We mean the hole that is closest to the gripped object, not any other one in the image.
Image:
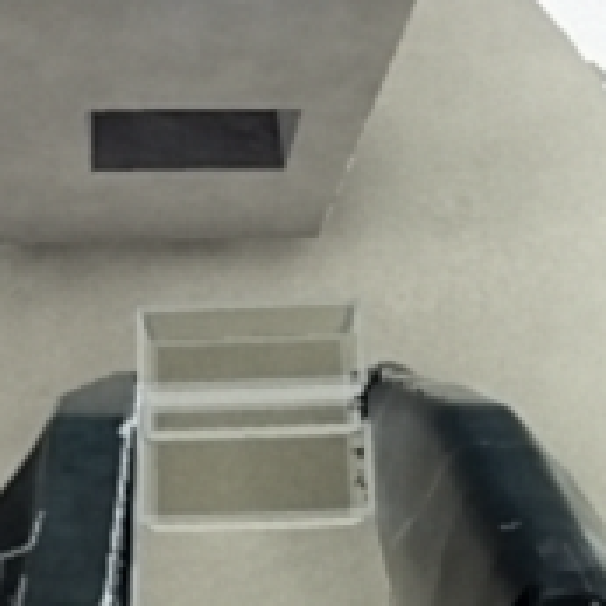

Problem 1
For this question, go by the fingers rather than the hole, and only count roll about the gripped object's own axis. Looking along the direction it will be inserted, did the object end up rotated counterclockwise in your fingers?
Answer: Yes

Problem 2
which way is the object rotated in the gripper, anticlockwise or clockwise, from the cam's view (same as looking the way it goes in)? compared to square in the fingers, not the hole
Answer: anticlockwise

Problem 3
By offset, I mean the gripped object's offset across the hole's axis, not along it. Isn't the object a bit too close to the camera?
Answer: No

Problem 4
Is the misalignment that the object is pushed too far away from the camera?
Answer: Yes

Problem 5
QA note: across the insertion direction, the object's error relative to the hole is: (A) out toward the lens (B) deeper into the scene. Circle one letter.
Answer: B

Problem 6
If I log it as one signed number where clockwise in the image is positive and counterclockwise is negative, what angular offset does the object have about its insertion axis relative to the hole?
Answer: -7°

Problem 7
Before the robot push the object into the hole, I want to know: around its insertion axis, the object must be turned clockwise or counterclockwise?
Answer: Clockwise

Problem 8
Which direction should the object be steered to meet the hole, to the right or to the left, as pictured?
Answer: It should be steered to the left.

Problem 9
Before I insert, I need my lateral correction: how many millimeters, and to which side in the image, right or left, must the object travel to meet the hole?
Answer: 6.3 mm, left

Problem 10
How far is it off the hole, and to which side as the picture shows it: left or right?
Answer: 6.3 mm to the right
